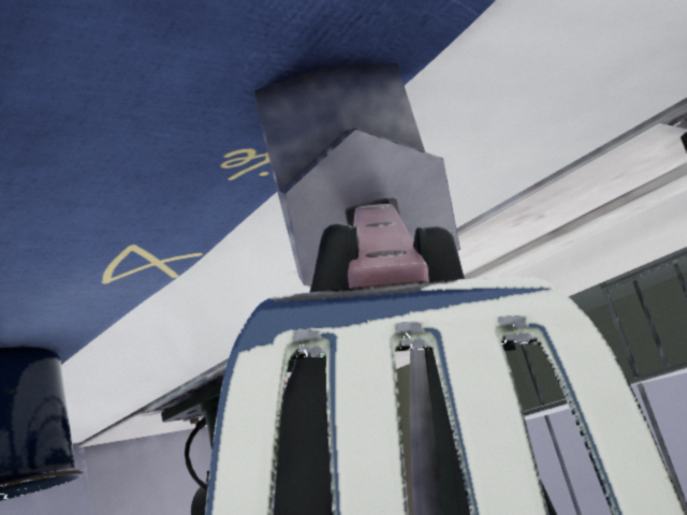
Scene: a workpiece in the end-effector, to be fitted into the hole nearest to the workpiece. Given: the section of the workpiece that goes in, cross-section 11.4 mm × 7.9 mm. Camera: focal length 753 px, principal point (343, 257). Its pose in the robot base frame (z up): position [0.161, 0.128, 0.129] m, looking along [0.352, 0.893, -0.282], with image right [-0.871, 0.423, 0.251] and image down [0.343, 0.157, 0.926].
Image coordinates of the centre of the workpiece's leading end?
(375, 216)
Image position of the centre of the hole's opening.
(374, 222)
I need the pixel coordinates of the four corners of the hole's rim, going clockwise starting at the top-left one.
(343, 207), (396, 195), (404, 236), (352, 248)
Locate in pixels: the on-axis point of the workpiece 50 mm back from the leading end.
(378, 236)
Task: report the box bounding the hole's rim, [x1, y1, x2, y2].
[343, 195, 404, 248]
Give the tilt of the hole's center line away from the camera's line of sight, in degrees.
12 degrees
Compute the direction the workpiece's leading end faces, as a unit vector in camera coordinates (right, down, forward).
[0.02, -0.14, 0.99]
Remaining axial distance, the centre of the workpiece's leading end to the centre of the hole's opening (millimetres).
Hard to tell when looking along the axis: about 0 to 16 mm. A look from the side would help.
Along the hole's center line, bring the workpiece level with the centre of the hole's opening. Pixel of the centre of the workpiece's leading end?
(374, 216)
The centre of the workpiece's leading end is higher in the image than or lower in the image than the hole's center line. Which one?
Higher
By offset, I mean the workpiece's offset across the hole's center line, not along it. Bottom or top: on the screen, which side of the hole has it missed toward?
top
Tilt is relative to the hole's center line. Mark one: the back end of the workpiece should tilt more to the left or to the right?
right
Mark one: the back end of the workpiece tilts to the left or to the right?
left
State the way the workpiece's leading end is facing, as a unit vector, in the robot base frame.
[0.28, 0.87, -0.41]
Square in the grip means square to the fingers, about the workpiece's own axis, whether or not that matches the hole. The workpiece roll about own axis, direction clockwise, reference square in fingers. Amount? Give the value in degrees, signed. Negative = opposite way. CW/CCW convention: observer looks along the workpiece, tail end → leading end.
-5
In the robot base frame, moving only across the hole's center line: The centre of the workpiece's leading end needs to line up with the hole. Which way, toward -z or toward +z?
+z
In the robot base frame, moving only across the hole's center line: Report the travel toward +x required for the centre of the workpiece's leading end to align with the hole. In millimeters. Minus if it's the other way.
1
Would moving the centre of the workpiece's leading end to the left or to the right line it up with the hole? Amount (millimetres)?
0 mm
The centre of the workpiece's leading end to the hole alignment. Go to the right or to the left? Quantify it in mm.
0 mm
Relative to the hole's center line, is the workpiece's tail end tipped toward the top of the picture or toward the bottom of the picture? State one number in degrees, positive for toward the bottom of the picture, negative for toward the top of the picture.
1
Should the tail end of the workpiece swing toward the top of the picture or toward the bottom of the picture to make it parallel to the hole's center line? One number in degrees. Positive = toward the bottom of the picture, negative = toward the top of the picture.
-1
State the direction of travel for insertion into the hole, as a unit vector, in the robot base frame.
[0.43, 0.80, -0.42]
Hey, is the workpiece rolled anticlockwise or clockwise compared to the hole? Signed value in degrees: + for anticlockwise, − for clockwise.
-7
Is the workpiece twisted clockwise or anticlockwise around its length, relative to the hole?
Clockwise
